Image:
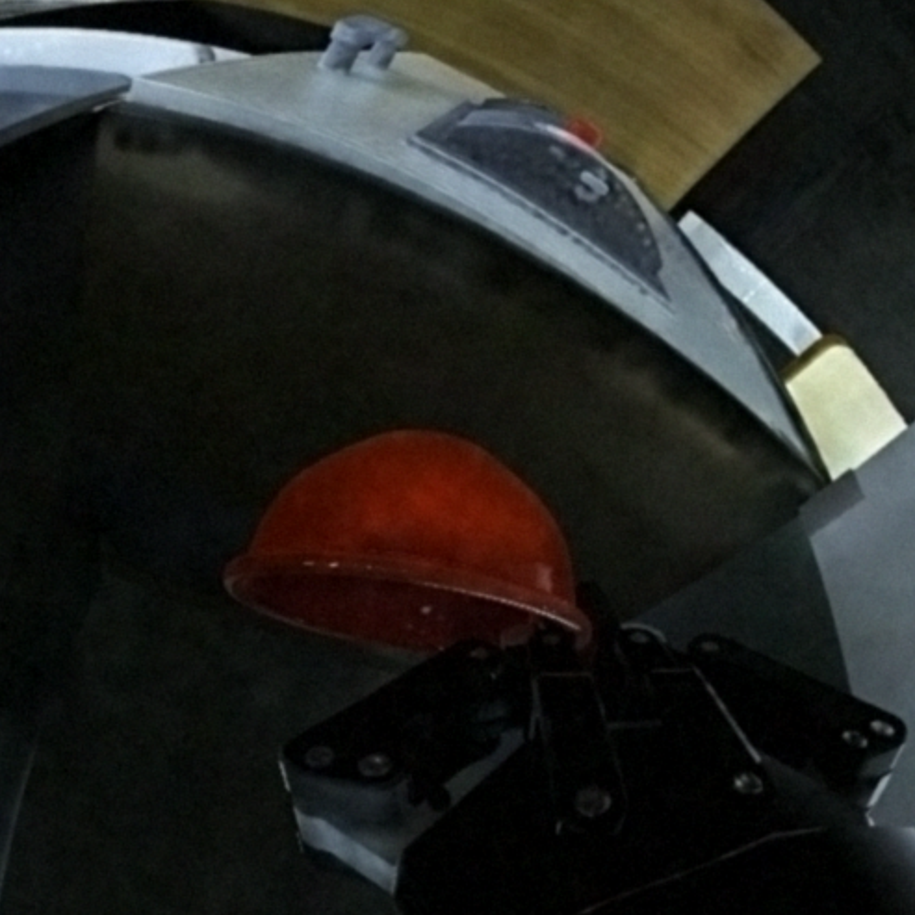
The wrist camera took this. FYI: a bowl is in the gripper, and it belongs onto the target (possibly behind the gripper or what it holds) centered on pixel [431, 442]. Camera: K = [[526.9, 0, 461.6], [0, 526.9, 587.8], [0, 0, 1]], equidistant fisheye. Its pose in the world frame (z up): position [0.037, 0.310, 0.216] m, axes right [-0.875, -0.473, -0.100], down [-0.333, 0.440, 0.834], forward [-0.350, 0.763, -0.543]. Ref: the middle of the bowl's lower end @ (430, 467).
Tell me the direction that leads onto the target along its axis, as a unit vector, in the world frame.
[0.00, 0.00, -1.00]
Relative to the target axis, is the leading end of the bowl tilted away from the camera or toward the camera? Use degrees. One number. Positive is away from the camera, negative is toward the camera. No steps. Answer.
-18
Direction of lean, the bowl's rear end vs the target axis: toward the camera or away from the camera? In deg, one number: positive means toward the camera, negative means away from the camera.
-18
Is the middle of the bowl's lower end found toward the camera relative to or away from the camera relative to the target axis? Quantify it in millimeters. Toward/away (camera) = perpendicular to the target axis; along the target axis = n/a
Toward, 2 mm
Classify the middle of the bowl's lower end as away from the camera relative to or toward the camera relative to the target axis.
Toward
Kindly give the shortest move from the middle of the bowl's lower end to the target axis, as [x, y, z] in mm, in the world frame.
[0.6, 2.3, 0.0]
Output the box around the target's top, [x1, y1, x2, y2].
[85, 104, 831, 639]
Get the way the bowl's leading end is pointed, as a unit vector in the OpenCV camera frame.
[0.13, -0.96, 0.26]
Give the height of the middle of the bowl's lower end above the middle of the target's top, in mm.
15 mm
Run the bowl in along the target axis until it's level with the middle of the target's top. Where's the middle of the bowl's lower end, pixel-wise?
(436, 438)
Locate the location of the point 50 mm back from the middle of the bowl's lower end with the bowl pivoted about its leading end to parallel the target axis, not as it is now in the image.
(405, 596)
